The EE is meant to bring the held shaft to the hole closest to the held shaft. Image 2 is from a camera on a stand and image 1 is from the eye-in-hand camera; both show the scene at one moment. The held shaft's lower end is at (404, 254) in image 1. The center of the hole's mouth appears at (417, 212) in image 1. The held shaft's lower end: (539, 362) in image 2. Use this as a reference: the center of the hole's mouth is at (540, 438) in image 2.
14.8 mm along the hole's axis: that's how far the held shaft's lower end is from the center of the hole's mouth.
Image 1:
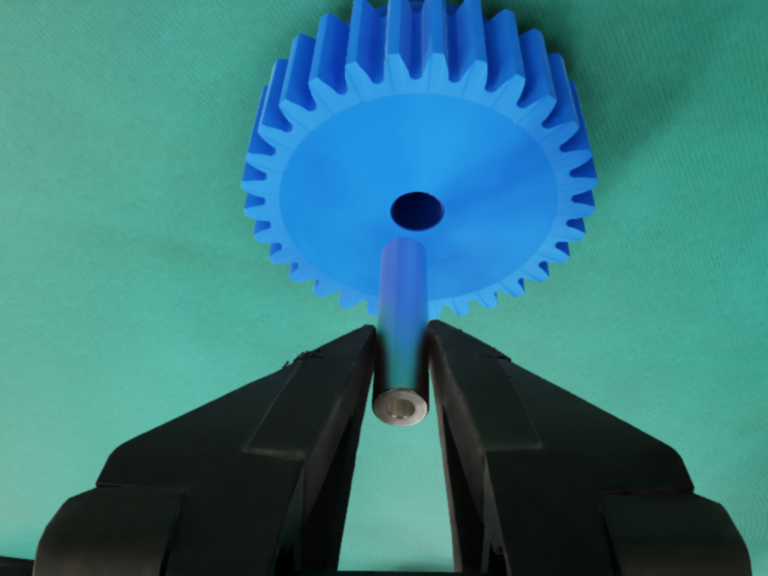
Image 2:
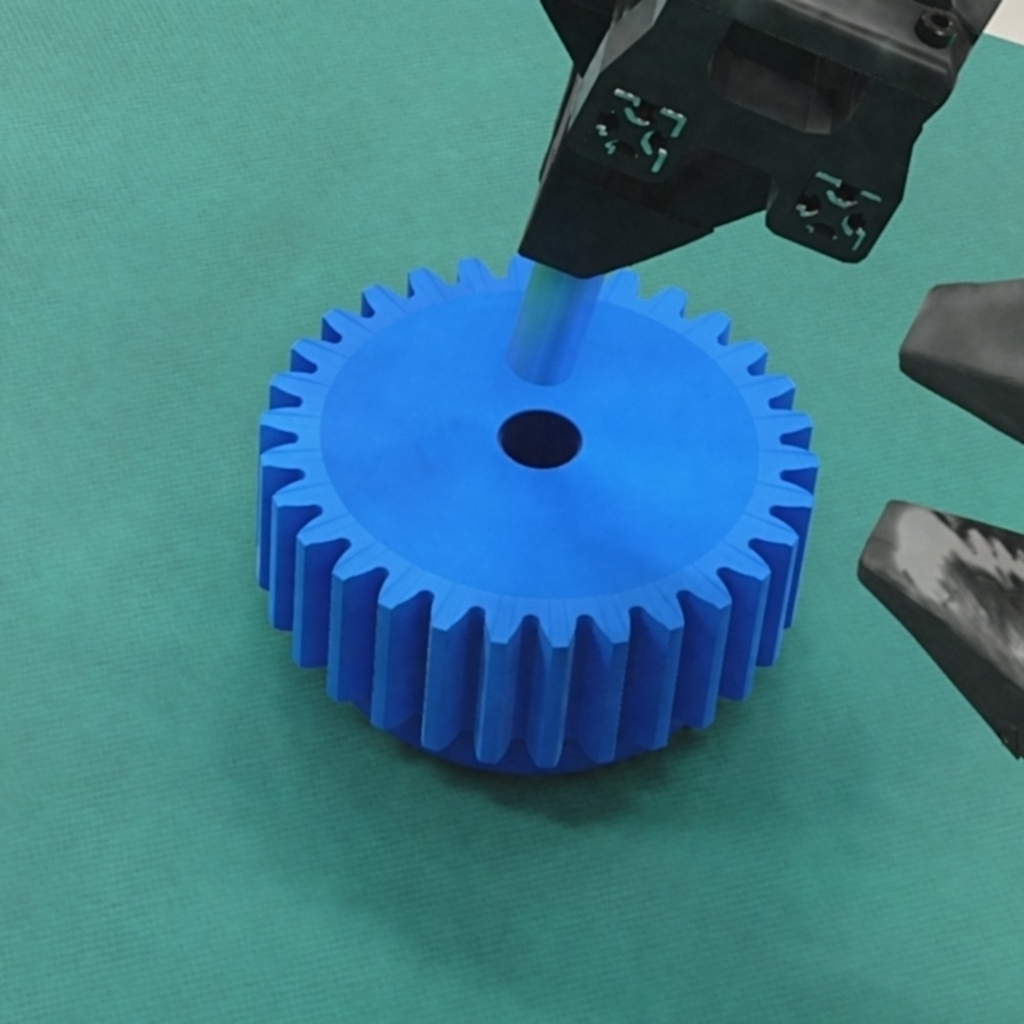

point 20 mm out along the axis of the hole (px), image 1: (417, 264)
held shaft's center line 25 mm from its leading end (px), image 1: (402, 317)
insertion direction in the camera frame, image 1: [0.03, -0.75, 0.66]
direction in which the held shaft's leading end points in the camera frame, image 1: [0.04, -0.64, 0.77]
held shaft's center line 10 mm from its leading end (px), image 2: (552, 321)
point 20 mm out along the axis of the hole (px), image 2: (548, 354)
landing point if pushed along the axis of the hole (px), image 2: (533, 423)
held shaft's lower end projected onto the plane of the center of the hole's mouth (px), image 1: (405, 216)
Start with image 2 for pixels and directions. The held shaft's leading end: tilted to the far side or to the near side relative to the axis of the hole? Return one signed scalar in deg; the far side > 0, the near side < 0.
1
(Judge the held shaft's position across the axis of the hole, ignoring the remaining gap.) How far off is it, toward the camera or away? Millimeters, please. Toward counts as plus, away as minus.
-3.5 mm
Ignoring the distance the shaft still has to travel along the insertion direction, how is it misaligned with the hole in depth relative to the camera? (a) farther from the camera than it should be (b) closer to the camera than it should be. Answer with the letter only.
a
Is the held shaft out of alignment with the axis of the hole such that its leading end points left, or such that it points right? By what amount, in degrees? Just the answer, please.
9° left
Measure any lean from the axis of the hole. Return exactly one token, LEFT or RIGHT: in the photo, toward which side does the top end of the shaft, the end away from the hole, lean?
RIGHT
